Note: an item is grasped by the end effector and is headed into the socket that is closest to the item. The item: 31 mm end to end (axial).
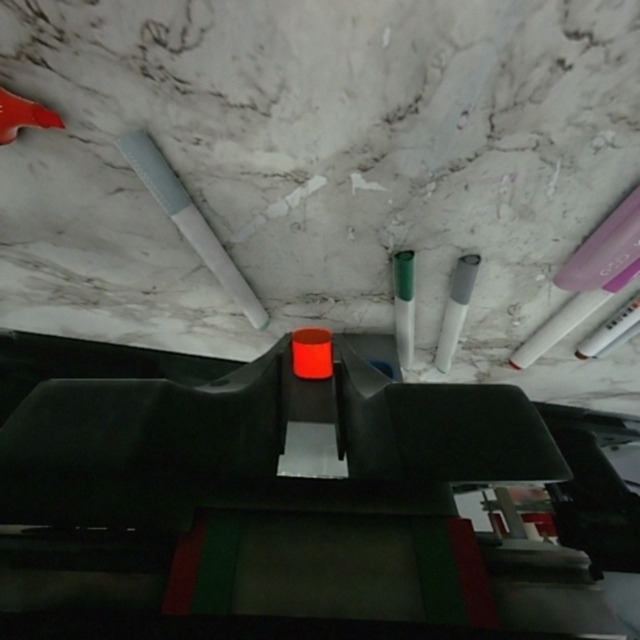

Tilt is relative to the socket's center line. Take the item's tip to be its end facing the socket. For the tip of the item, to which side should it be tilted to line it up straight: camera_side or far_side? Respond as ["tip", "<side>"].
["tip", "far_side"]
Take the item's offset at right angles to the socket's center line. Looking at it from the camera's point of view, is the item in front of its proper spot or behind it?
front
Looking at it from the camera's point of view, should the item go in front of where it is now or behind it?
behind
